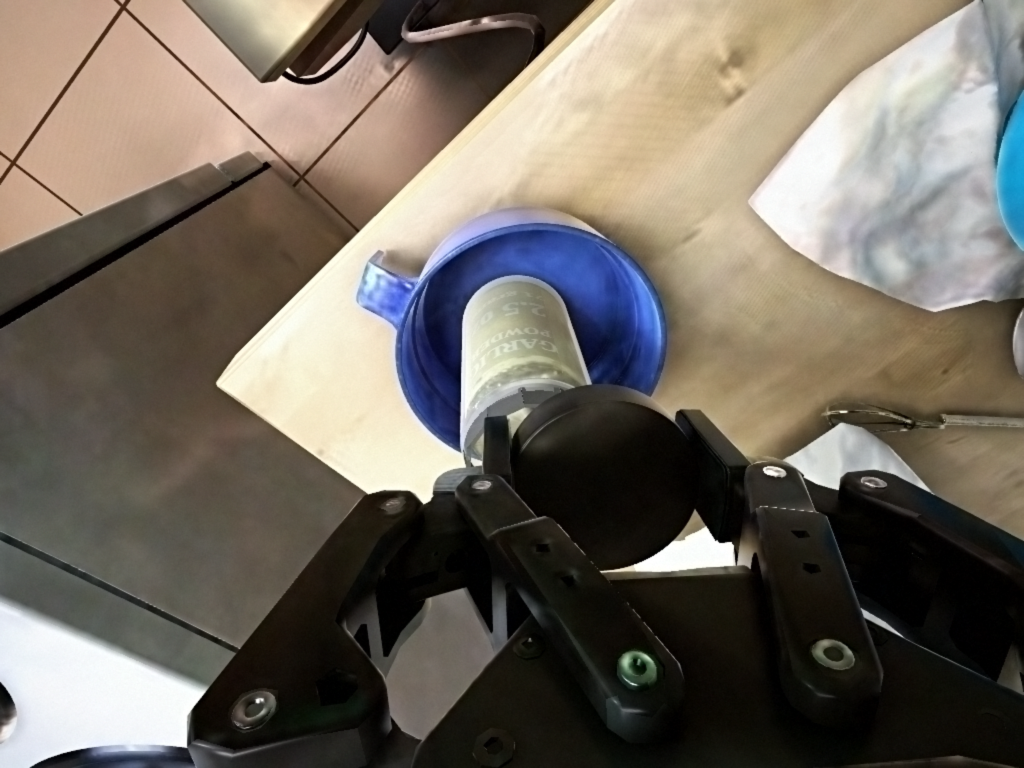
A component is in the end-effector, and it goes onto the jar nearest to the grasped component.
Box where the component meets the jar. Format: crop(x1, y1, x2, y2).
crop(350, 230, 790, 670)
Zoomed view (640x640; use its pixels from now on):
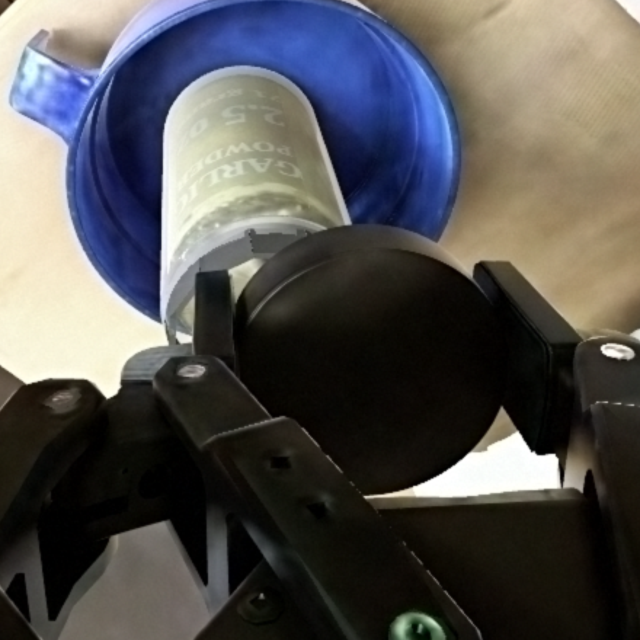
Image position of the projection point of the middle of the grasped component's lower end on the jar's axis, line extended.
(281, 385)
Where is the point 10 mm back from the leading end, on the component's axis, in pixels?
(368, 371)
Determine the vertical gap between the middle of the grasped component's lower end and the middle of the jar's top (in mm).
14.5 mm
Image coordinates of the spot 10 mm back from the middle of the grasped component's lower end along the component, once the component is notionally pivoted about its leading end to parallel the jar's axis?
(368, 379)
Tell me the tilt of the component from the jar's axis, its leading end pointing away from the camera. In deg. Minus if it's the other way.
11
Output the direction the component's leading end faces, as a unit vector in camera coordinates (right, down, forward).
[-0.06, -0.33, 0.94]
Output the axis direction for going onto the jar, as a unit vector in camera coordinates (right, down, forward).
[-0.08, -0.50, 0.86]
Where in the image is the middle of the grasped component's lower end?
(357, 345)
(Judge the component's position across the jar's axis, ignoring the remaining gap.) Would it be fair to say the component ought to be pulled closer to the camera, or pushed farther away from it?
pushed
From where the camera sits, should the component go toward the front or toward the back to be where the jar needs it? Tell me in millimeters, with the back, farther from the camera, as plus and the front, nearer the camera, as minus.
+5.5 mm
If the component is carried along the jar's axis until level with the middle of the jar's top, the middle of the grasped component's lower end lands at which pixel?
(343, 302)
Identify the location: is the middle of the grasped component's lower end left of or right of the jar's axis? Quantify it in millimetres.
Right, 16.6 mm
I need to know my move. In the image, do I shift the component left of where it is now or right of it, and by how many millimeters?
Left of it, 16.6 mm
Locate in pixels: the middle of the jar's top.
(273, 340)
